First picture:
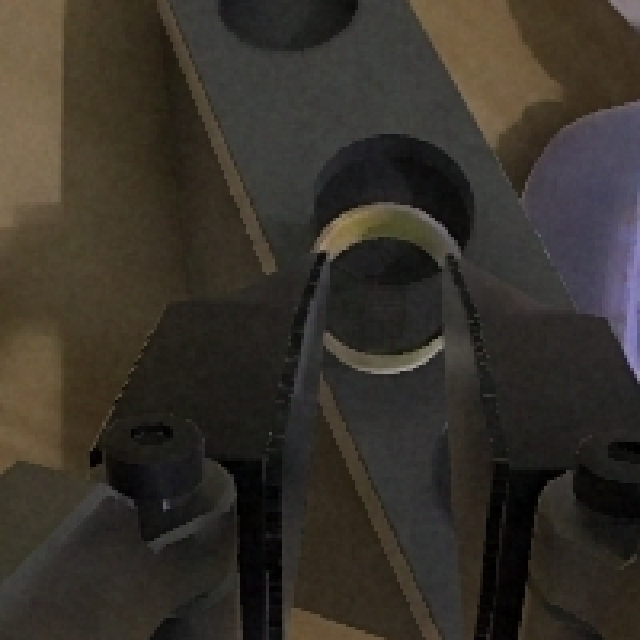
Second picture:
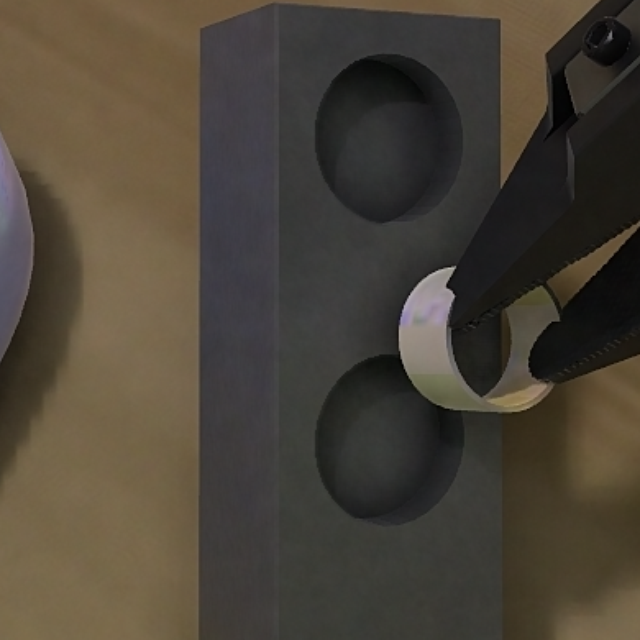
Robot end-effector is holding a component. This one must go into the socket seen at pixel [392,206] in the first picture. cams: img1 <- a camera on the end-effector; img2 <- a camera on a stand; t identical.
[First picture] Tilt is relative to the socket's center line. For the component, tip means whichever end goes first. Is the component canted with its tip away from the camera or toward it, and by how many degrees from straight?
Tip away from the camera, 5°
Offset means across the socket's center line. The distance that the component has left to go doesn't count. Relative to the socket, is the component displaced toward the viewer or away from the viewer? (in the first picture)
Toward the viewer
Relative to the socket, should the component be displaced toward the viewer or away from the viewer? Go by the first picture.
Away from the viewer
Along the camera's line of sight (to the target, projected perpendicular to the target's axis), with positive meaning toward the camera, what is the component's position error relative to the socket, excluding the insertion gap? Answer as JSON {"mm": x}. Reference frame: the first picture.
{"mm": 16.2}
